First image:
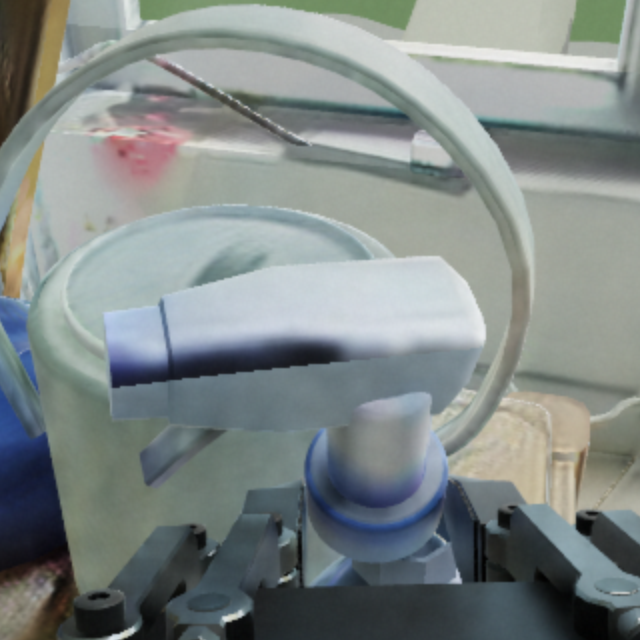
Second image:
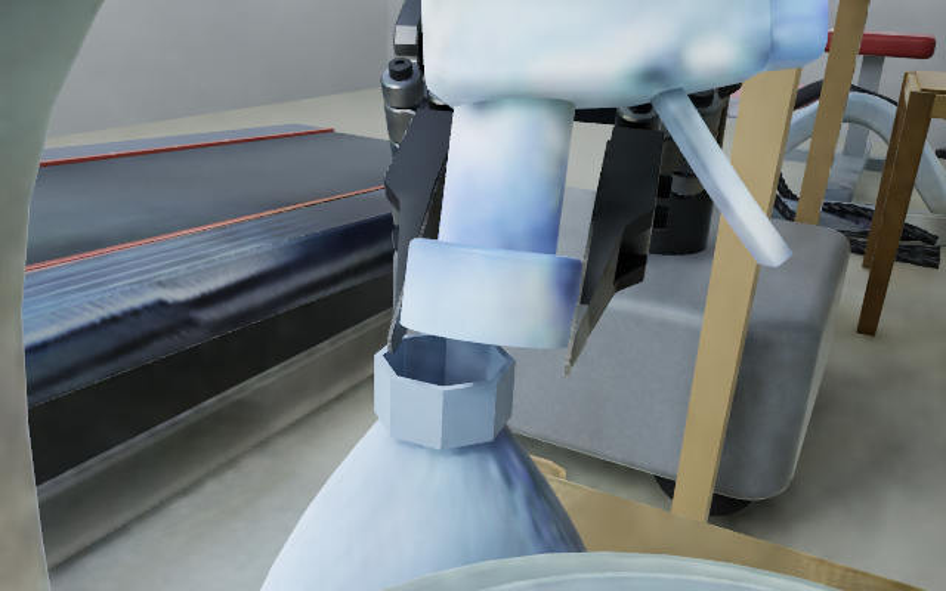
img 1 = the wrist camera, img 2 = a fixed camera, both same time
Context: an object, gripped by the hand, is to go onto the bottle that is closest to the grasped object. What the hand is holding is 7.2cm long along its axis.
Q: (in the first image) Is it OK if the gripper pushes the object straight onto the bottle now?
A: No. Swing the object's top 17 degrees away from the viewer, pivoting on its lower end. Shift the object 0.80 cm to the right. Then guide it straight on.
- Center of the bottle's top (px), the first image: [407, 521]
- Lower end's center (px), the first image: [374, 498]
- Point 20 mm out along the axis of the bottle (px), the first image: [411, 457]
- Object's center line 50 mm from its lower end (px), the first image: [381, 374]
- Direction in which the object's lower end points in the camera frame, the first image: [-0.02, 0.63, 0.77]
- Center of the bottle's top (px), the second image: [445, 357]
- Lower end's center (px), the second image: [486, 332]
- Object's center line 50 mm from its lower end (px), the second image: [520, 62]
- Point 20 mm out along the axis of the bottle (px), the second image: [448, 259]
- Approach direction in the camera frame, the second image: [-0.04, 0.93, 0.36]
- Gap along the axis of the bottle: 0.67 cm
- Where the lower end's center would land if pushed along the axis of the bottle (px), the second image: [484, 365]
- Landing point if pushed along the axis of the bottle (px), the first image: [374, 519]
